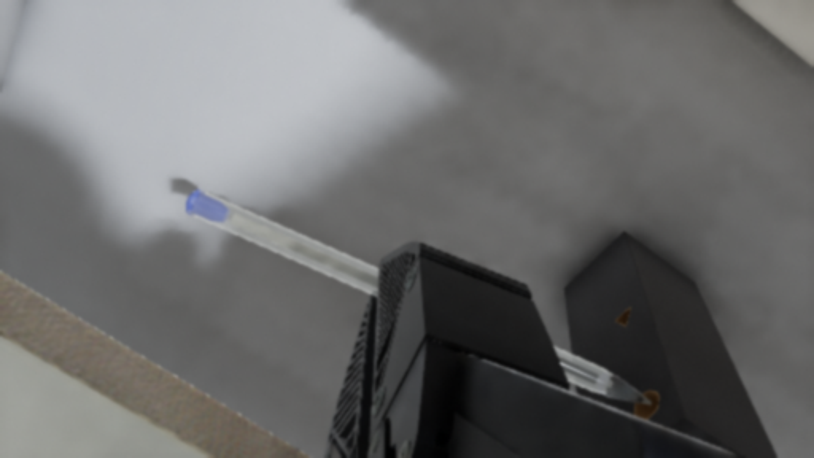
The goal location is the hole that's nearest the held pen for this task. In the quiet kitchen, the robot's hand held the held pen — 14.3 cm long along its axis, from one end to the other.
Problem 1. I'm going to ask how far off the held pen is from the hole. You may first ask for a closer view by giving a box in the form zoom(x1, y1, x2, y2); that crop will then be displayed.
zoom(540, 288, 710, 458)
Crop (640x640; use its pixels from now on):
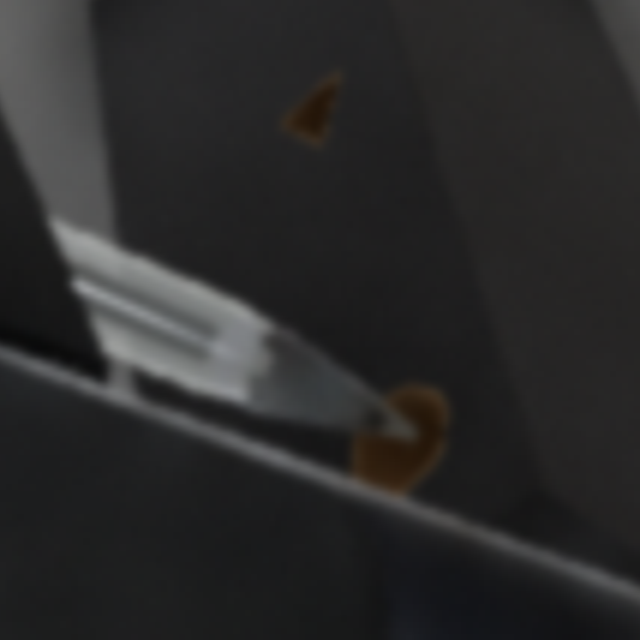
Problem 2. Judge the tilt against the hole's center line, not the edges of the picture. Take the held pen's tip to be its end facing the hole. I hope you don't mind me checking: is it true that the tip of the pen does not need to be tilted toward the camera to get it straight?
Yes
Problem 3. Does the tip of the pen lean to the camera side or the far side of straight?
It leans to the camera side, by 7°.
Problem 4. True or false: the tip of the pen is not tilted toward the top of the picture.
False
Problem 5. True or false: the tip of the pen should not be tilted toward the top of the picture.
True
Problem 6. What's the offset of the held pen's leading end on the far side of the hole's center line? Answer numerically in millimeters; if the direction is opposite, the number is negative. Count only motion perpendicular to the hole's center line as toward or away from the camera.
-4.0
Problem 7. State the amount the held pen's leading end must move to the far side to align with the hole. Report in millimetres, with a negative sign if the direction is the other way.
4.0
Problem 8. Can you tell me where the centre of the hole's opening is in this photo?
(398, 442)
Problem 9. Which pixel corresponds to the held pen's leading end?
(413, 433)
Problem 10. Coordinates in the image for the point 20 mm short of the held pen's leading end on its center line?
(177, 329)
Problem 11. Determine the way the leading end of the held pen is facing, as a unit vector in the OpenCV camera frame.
[0.91, 0.41, 0.03]
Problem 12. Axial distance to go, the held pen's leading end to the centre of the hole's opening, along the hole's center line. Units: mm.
2.2 mm
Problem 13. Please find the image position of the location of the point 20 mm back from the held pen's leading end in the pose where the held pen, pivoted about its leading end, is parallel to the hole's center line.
(212, 297)
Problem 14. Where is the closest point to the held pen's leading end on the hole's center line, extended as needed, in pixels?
(377, 428)
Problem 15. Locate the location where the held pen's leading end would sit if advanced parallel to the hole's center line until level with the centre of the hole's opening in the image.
(434, 448)
